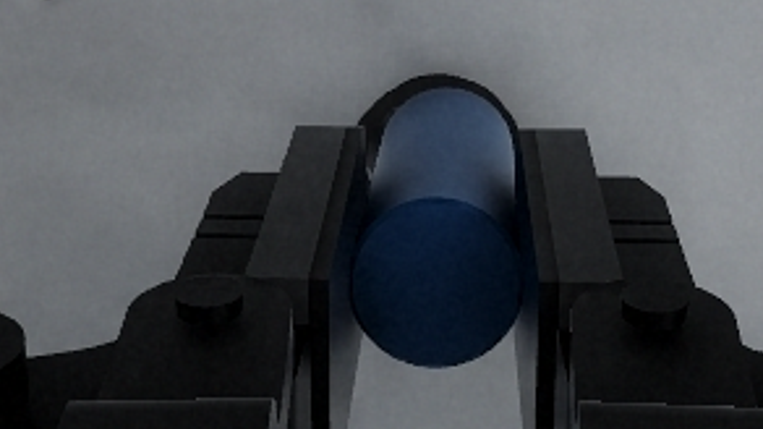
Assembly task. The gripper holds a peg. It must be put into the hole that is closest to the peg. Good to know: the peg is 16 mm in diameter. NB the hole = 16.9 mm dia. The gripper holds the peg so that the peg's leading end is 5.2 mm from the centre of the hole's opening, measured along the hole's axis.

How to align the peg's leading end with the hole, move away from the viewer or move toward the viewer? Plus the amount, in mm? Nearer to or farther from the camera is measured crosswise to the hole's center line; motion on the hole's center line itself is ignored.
2.5 mm away
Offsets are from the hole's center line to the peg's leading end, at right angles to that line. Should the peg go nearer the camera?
No
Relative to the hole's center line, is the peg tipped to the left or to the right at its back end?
left
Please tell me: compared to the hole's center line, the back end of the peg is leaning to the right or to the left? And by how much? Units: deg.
6.5° left
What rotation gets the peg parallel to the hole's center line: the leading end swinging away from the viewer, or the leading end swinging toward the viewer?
toward
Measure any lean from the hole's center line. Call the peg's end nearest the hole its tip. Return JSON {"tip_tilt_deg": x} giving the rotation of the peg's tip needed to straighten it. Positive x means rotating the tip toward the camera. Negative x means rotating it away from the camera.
{"tip_tilt_deg": 11.4}
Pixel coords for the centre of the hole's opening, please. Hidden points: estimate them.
(435,157)
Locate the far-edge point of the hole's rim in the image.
(458,216)
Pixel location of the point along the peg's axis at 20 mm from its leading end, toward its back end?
(443,196)
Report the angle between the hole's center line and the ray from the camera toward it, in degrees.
24.0
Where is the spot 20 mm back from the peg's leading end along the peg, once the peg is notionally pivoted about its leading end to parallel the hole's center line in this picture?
(475,220)
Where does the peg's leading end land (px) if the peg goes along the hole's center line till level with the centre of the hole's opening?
(440,135)
